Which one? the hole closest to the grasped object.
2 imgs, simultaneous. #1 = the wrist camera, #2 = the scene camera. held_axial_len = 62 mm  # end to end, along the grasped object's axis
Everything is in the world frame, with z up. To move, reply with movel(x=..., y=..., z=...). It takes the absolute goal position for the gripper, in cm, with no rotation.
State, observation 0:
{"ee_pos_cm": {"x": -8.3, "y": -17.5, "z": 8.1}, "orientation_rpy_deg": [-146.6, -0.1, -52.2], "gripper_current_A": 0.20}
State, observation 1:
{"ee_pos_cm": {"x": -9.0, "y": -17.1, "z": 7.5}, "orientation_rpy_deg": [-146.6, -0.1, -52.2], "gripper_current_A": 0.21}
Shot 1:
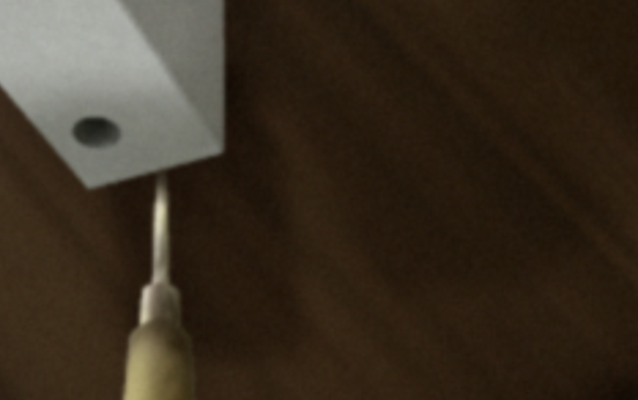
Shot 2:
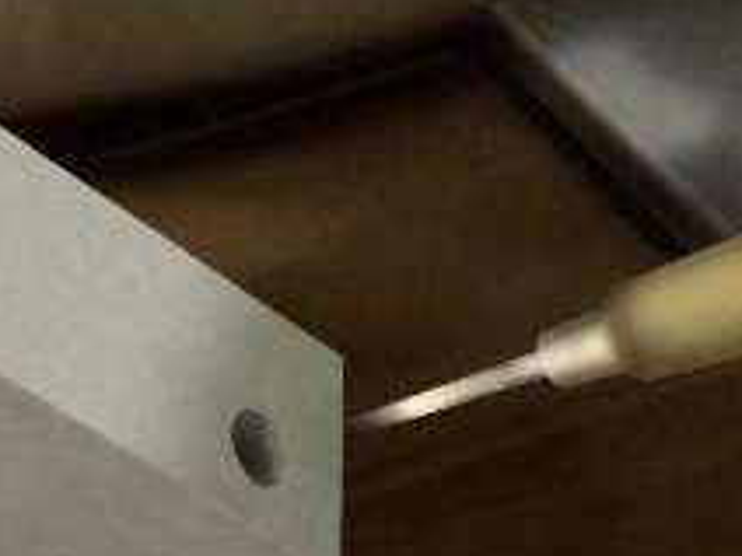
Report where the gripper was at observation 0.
{"x": -8.3, "y": -17.5, "z": 8.1}
